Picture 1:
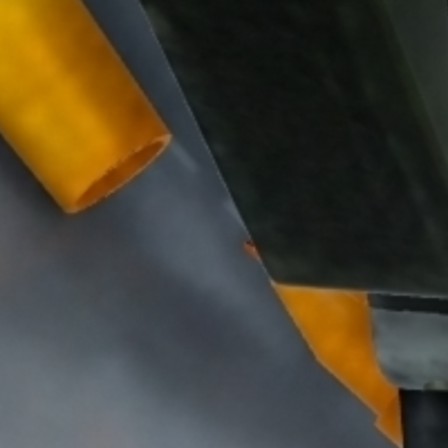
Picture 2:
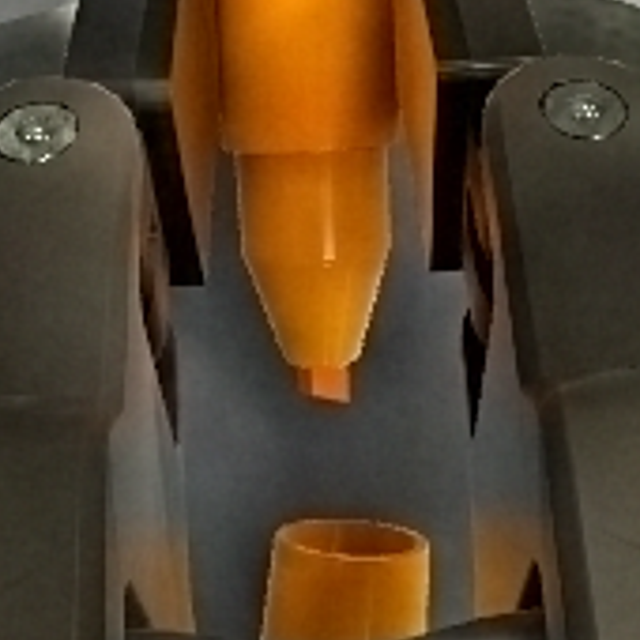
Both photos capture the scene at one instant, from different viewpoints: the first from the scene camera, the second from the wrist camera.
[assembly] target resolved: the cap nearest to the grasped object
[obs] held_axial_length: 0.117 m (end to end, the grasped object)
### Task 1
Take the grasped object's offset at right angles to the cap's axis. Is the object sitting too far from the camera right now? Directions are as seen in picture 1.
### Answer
No
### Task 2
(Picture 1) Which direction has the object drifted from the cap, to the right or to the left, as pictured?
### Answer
It has drifted to the right.
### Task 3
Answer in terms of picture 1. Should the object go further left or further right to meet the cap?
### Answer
left
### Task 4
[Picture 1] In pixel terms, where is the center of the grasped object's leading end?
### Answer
(253, 234)
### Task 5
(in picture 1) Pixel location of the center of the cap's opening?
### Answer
(119, 174)
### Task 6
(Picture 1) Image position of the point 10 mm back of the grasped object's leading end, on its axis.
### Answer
(315, 288)
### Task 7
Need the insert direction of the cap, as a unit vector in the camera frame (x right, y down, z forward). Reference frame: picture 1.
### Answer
[-0.59, -0.80, 0.09]
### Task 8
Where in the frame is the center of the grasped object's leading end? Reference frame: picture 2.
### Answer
(329, 405)
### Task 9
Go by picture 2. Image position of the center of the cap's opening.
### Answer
(352, 538)
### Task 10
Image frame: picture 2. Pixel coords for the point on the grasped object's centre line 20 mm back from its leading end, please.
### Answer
(318, 207)
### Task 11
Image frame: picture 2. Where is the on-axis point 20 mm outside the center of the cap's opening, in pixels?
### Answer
(366, 358)
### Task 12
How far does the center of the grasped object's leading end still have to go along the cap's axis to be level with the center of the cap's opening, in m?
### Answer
0.0160 m
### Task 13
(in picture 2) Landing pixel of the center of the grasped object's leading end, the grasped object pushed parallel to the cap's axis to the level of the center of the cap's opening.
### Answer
(317, 557)
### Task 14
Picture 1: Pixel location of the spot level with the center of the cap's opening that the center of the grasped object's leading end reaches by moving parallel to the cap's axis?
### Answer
(175, 130)
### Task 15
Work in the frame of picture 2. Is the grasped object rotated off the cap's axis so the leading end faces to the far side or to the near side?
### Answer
Far side
